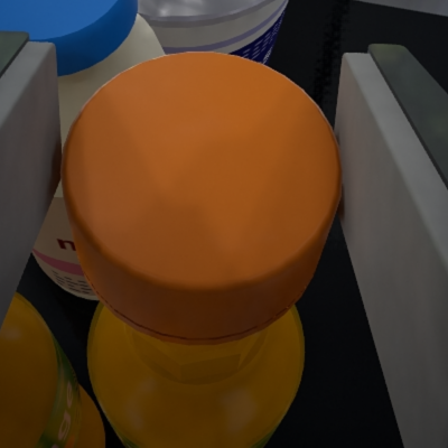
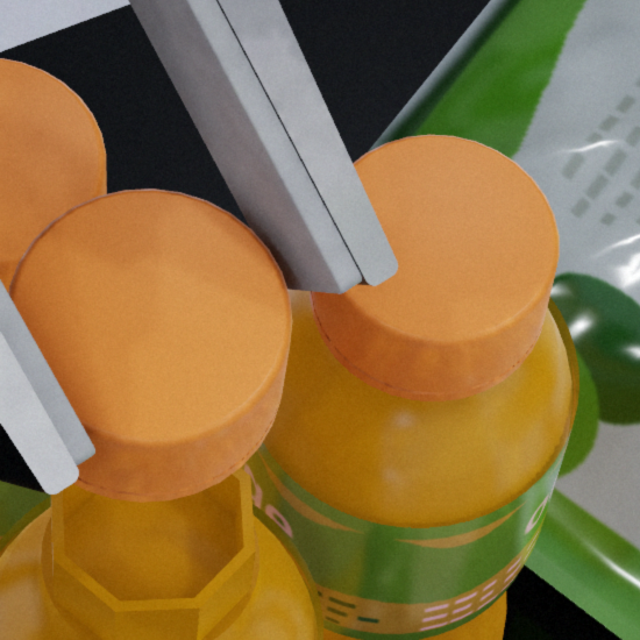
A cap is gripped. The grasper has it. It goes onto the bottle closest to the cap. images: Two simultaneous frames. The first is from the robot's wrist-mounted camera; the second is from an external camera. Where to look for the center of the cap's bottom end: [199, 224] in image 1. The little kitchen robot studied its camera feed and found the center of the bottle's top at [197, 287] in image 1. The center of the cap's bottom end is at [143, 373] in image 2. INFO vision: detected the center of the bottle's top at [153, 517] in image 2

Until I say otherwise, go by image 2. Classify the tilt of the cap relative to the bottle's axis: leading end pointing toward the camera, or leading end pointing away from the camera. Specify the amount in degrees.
away, 3 degrees
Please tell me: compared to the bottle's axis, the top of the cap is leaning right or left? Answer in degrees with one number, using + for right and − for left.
+1
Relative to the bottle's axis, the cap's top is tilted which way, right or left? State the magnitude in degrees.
right, 1 degree
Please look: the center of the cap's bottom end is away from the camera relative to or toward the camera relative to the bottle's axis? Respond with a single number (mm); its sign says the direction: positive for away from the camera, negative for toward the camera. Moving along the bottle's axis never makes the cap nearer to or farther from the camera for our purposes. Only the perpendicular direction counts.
+2.4
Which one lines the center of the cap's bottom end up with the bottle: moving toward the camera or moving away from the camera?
toward
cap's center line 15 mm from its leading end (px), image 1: [202, 167]
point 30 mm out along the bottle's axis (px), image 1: [199, 220]
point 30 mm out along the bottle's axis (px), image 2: [159, 415]
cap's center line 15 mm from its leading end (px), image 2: [149, 322]
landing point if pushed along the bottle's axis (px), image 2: [138, 498]
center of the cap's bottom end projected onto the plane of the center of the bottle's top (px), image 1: [197, 305]
